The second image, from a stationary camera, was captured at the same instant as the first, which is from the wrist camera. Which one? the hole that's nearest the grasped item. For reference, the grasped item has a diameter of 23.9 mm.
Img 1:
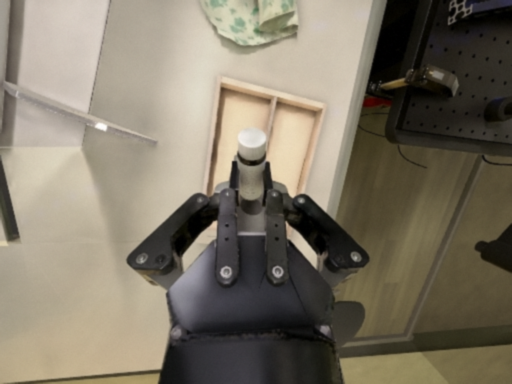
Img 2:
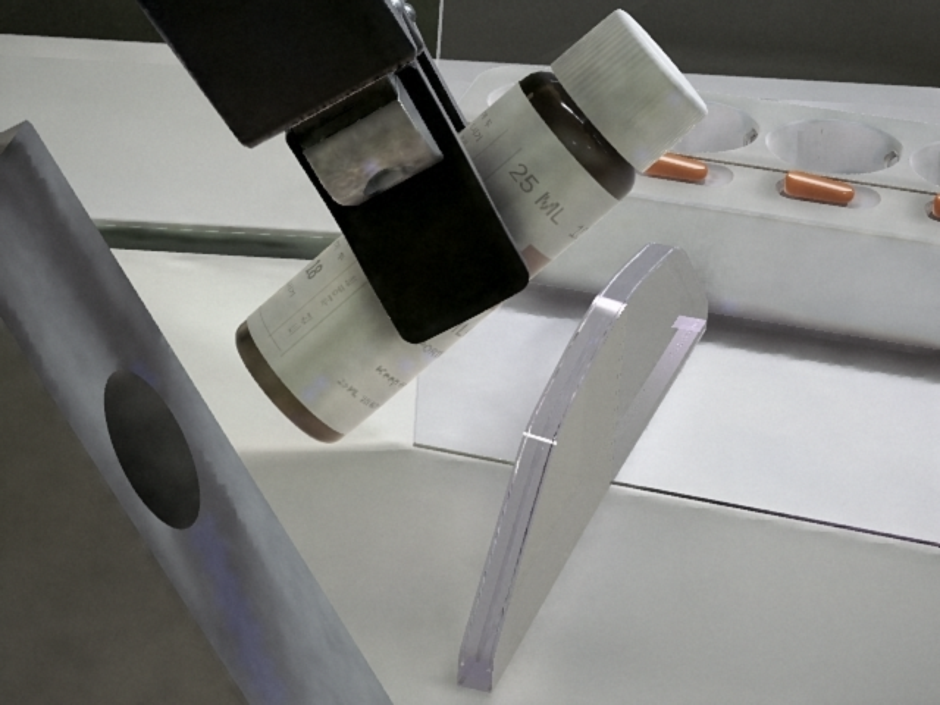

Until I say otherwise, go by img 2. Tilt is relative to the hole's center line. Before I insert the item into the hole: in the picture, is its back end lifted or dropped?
Lifted
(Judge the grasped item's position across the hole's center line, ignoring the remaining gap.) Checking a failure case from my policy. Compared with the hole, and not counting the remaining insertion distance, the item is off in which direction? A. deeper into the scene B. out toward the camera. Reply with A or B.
A
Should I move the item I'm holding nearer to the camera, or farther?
I should move it nearer.
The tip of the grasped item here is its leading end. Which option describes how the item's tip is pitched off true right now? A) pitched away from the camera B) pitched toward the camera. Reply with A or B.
B
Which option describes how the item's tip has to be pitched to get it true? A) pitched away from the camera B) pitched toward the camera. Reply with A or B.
A
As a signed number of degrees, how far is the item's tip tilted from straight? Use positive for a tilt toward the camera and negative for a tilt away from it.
+7°
